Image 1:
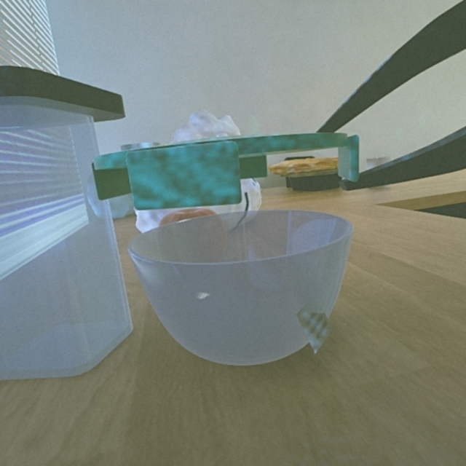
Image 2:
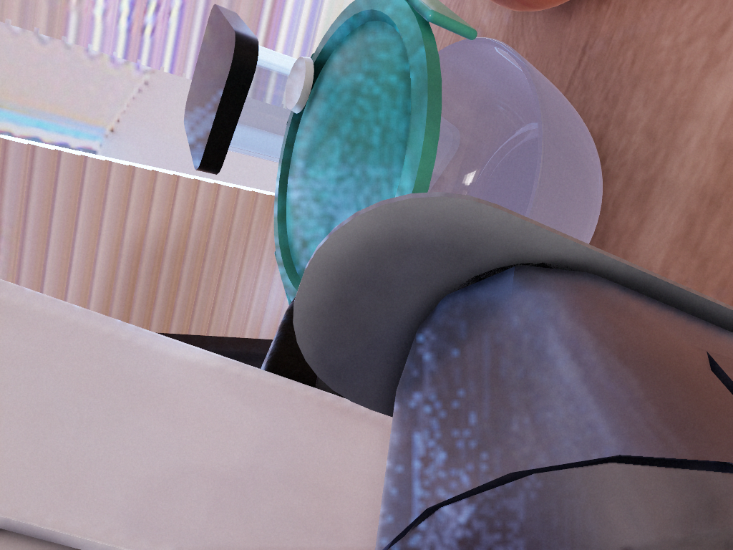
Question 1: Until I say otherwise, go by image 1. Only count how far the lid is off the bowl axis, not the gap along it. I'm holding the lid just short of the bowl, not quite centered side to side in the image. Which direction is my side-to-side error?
Leftward.
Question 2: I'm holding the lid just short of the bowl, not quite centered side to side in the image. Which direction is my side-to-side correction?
Rightward.
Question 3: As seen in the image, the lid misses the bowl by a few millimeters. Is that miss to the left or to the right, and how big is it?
To the left, 6 mm
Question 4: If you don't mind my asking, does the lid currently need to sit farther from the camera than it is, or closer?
farther
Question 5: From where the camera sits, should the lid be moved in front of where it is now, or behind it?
behind
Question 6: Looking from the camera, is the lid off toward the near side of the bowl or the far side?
Near side
